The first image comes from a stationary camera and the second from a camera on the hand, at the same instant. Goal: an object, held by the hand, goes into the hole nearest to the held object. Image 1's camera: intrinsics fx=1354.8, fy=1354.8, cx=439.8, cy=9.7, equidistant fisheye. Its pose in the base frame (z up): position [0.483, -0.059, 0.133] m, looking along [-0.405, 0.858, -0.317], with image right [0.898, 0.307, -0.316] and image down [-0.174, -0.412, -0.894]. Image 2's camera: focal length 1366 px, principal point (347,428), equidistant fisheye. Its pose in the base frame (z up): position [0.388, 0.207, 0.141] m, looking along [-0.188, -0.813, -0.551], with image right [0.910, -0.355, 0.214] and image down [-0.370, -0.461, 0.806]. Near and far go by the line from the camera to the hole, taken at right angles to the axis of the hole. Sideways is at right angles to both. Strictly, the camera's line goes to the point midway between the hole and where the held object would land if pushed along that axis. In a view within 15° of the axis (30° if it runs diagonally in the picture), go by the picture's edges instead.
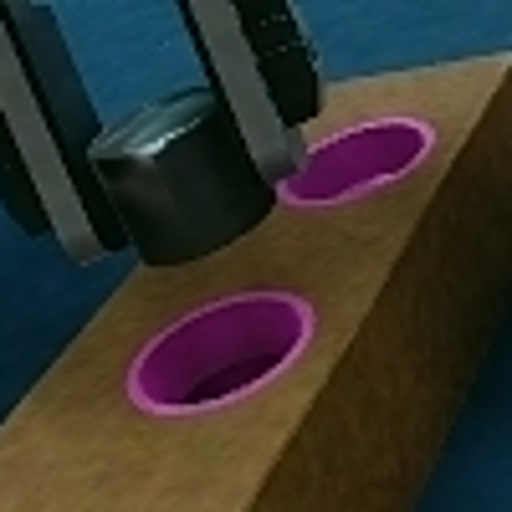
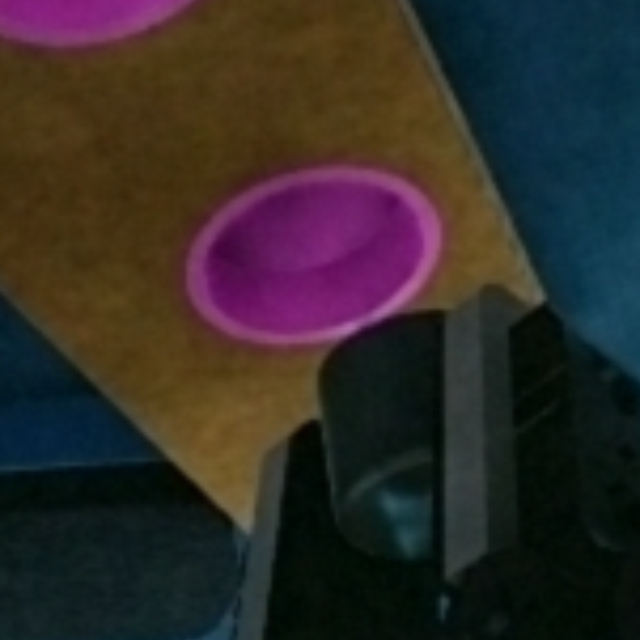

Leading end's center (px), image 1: (208,226)
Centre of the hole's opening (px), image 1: (219,350)
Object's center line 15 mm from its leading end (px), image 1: (164,137)
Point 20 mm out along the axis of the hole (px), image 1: (168,243)
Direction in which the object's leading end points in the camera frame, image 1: [0.38, 0.89, 0.26]
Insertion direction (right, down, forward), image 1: [0.32, 0.89, 0.32]
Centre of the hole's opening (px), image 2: (315,261)
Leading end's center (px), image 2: (415,373)
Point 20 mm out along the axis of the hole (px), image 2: (350,390)
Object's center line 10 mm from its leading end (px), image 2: (430,447)
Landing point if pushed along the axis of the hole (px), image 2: (371,232)
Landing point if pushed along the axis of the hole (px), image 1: (263,344)
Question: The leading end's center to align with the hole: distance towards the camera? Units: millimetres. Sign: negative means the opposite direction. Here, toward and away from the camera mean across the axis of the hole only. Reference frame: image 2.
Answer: -2
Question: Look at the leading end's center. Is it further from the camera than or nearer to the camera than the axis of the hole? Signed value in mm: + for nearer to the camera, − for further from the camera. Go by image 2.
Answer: 2
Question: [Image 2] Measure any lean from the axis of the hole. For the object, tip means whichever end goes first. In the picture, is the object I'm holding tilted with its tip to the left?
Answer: No
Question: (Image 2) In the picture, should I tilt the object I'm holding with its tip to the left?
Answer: Yes
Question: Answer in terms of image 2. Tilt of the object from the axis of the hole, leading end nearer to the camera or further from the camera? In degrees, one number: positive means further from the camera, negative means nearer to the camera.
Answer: 1
